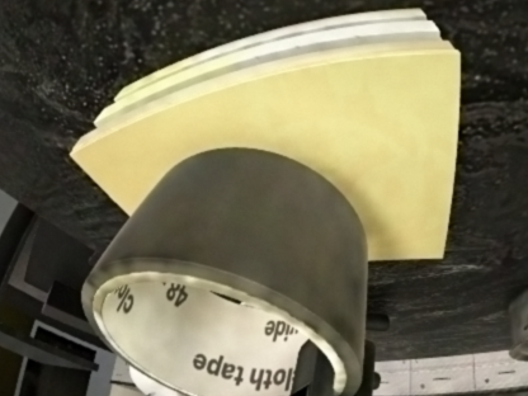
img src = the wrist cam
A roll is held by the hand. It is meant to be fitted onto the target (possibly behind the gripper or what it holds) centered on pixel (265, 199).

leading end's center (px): (251, 251)
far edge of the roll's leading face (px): (237, 311)
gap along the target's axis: 27 mm
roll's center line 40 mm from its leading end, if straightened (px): (232, 352)
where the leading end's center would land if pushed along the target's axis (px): (263, 199)
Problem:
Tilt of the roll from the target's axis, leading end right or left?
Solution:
right
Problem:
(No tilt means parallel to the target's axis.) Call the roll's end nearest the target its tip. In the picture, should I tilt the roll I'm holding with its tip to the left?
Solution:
Yes
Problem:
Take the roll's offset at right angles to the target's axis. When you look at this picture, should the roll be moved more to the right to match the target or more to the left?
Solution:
right
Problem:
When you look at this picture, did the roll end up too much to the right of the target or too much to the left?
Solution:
left
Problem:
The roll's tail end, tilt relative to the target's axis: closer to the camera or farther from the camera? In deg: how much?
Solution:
closer, 13°
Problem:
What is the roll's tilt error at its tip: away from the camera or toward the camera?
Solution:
The tip is off by 13° away from the camera.
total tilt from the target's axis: 14°
